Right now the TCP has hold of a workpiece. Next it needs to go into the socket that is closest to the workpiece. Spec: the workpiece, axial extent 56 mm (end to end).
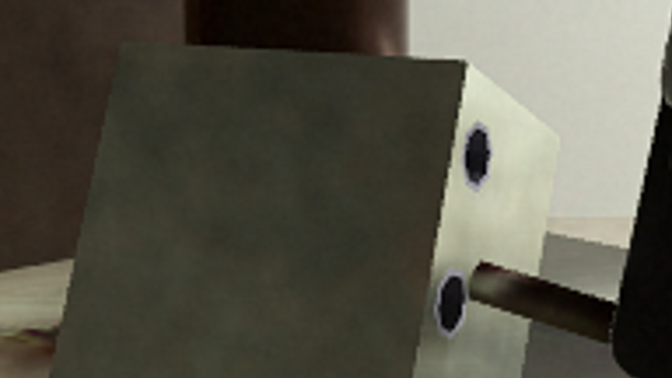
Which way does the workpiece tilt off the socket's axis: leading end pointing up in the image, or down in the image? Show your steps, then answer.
Leading end at (477, 280)
10 mm back along its center line: (568, 310)
If it were straight, that would be at (569, 290)
The difference has a component of 19.4 px down in the image
At about 10.13 px/mm, that's 19.4 / 10.13 = 1.9 mm
Its rear end leans asin(1.9 / 10) = 11° that way, so its leading end points up in the image
Answer: up
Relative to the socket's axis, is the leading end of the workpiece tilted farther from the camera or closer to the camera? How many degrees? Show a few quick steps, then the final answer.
If it were straight, the workpiece would be seen about 65° from end-on
It's seen about 69° from end-on
Its rear end leans 69 - 65 = 4° farther from the camera, so its leading end points closer to the camera
Answer: closer, 4°
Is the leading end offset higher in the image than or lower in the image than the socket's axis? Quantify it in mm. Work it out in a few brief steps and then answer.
Leading end at (477, 280), socket at (451, 303)
Gap along the axis ≈ 1.4 mm
Pushed straight in, it lands at (464, 279)
Its miss has a component of 25.1 px up in the image
Scale that way ≈ 9.99 px/mm
Offset = 25.1 / 9.99 = 2.5 mm
Answer: higher, 2.5 mm
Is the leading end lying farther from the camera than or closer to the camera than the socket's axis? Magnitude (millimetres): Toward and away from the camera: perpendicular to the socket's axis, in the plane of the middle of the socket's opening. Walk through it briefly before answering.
Leading end at (477, 280), socket at (451, 303)
Gap along the axis ≈ 1.4 mm
Pushed straight in, it lands at (464, 279)
Its miss has a component of 10.0 px farther from the camera
Scale that way ≈ 4.35 px/mm
Offset = 10.0 / 4.35 = 2.3 mm
Answer: farther, 2.3 mm
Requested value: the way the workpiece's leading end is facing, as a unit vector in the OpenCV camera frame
[-0.93, -0.29, 0.24]
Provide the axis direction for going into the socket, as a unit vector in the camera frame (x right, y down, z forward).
[-0.95, -0.10, 0.30]
